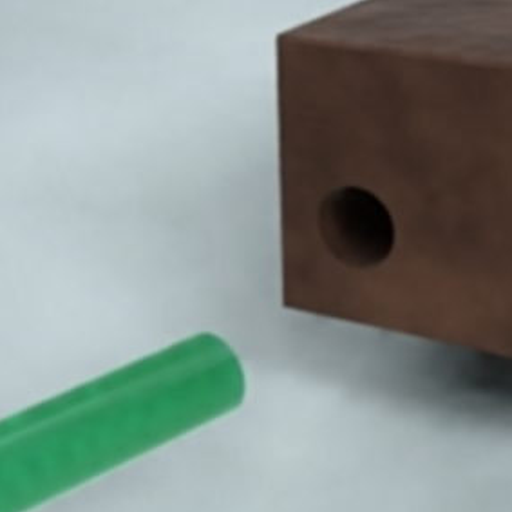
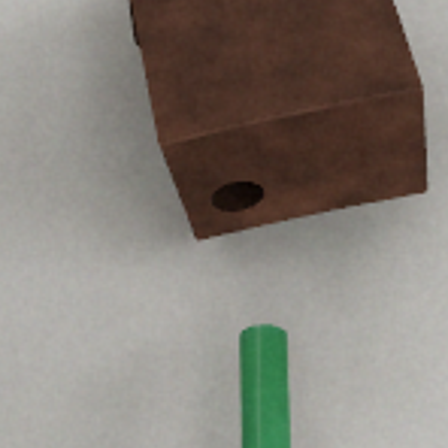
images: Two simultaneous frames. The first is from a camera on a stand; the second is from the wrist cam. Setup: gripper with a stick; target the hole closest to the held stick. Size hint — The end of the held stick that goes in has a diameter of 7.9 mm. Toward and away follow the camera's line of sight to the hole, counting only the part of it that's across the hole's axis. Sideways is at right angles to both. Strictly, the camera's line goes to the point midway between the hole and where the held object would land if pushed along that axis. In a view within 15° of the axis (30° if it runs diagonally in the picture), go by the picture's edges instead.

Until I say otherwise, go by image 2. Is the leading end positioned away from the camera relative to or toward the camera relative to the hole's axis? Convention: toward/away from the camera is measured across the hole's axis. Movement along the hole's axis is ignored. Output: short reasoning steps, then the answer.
Image 2: leading end at [263, 336], hole at [237, 196]
Image 1: leading end at [213, 373], hole at [355, 227]
Let g be the gap along the axis, d the offset away from image 2's camera, and s the offset to the right in image 2
s ≈ -0.7 mm
In image 2 it looks 23.3 mm out along the axis: 0.81 g + 0.59 d = 23.3
In image 1 it looks 4.6 mm across the axis (down is positive): 0.78 d + 0.62 s = 4.6
Solving: g = 24.1 mm, d = 6.5 mm
Answer: Away
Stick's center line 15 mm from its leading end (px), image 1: [91, 430]
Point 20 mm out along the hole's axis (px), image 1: [245, 293]
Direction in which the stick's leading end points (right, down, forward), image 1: [0.68, -0.23, 0.70]
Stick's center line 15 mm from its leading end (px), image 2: [265, 418]
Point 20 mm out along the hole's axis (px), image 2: [259, 294]
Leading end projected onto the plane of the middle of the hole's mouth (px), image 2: [238, 218]
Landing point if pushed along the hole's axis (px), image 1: [347, 286]
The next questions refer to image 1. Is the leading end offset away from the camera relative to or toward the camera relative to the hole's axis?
Away
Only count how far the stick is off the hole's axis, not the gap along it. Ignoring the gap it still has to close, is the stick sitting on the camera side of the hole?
No
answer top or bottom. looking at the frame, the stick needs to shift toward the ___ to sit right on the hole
top
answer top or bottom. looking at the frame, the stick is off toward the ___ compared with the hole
bottom
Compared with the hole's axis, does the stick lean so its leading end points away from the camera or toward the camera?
Toward
